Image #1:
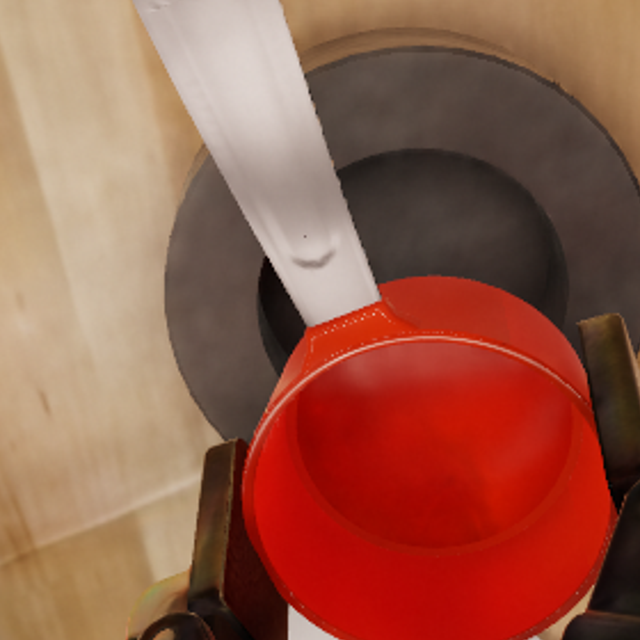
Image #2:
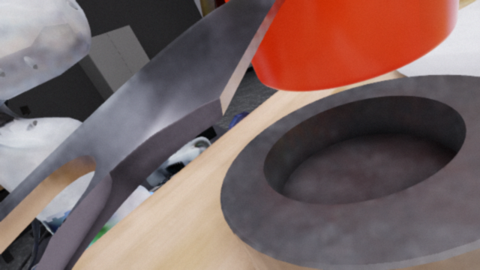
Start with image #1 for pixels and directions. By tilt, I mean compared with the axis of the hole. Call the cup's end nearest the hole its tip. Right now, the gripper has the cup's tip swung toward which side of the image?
Right
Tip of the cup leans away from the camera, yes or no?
Yes
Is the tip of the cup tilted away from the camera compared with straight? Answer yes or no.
yes
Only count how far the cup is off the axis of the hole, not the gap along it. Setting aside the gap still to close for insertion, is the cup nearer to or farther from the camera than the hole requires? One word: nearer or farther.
farther
